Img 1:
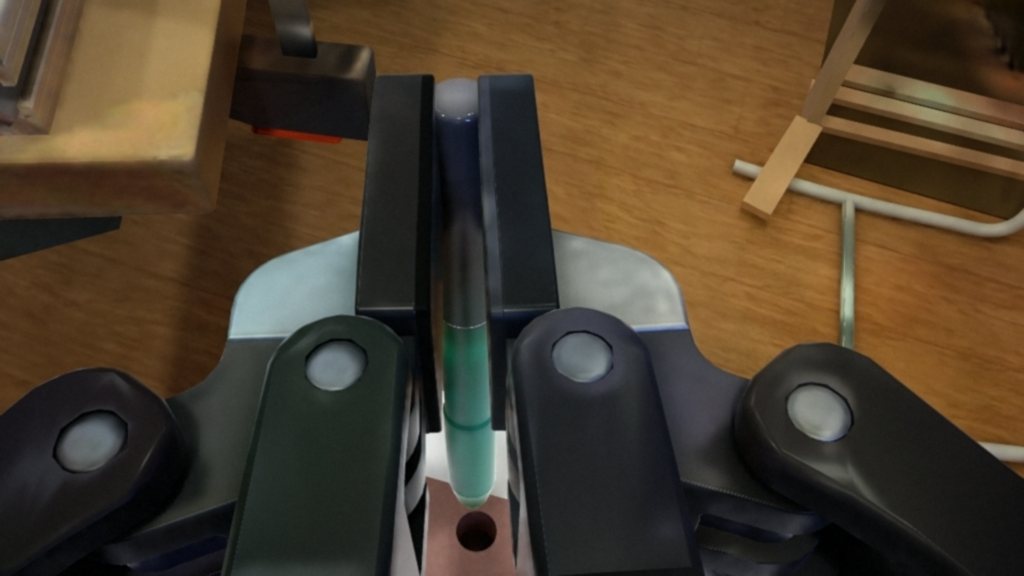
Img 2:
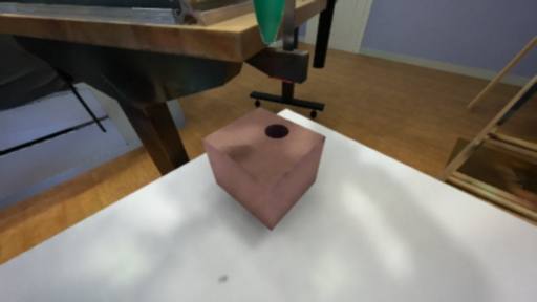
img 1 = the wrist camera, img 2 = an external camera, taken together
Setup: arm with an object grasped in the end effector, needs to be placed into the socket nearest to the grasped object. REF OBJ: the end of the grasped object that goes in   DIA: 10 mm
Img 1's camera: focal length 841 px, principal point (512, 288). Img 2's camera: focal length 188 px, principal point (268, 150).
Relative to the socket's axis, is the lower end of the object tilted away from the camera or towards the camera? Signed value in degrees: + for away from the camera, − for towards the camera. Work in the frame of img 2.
-7
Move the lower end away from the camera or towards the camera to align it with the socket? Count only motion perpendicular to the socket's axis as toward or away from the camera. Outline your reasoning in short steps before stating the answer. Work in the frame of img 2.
Img 2: lower end at (268, 43), socket at (276, 131)
Img 1: lower end at (473, 503), socket at (476, 531)
Let g be the gap along the axis, d the offset away from img 2's camera, and s the offset to the right in img 2
s ≈ -2.8 mm
In img 2 it looks 26.3 mm out along the axis: 0.81 g + 0.59 d + 0.01 s = 26.3
In img 1 it looks 5.8 mm out along the axis: 0.28 g + 0.85 d + 0.45 s = 5.8
Solving: g = 34.8 mm, d = -3.2 mm
Answer: Away
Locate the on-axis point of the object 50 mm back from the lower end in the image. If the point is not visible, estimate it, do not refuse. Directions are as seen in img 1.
(468, 384)
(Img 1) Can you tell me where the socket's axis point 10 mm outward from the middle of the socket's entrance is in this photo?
(477, 519)
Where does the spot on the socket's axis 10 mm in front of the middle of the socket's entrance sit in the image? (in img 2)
(277, 110)
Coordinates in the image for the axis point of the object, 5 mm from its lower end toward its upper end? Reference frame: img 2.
(269, 23)
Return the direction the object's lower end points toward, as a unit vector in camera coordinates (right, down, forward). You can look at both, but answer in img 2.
[0.00, 0.81, 0.58]
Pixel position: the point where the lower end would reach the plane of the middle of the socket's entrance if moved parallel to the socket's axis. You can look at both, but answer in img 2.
(270, 135)
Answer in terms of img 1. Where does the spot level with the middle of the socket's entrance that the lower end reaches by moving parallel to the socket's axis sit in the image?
(471, 545)
